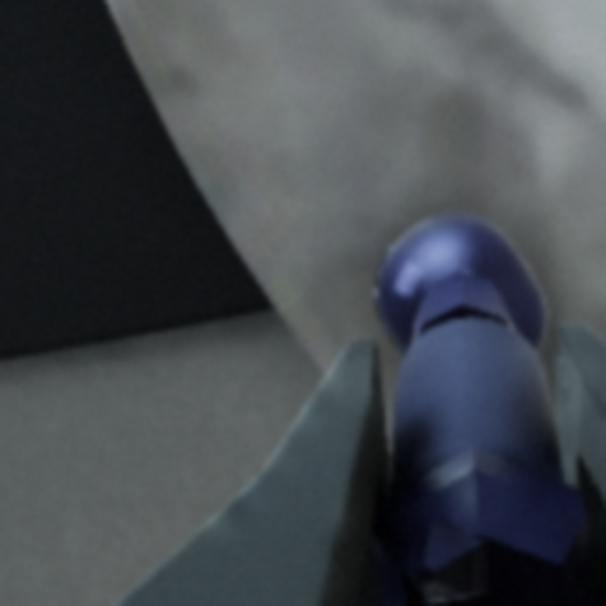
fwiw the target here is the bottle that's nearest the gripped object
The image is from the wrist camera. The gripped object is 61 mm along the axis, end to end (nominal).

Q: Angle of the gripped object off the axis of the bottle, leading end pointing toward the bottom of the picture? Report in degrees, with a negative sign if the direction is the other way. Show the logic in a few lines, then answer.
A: Leading end at [471, 387]
50 mm back along its center line: [483, 580]
If it were straight, that would be at [478, 510]
The difference has a component of 71.3 px toward the bottom of the picture
At about 9.77 px/mm, that's 71.3 / 9.77 = 7.3 mm
Its tail end leans asin(7.3 / 50) = 8° that way, so its leading end points toward the top of the picture
=> -8

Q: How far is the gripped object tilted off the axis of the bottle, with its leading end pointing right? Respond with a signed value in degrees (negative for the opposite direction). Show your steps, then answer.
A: Leading end at [471, 387]
50 mm back along its center line: [483, 580]
If it were straight, that would be at [478, 510]
The difference has a component of 6.5 px right
At about 10.91 px/mm, that's 6.5 / 10.91 = 0.6 mm
Its tail end leans asin(0.6 / 50) = 1° that way, so its leading end points left
=> -1

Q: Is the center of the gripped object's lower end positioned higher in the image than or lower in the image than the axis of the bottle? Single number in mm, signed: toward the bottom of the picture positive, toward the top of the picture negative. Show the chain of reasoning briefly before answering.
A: Leading end at [471, 387], bottle at [466, 360]
Gap along the axis ≈ 2.2 mm
Pushed straight on, it lands at [470, 383]
Its miss has a component of 22.7 px toward the bottom of the picture
Scale that way ≈ 6.96 px/mm
Offset = 22.7 / 6.96 = 3.3 mm
=> 3.3

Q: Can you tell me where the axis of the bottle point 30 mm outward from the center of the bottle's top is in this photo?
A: [469, 416]
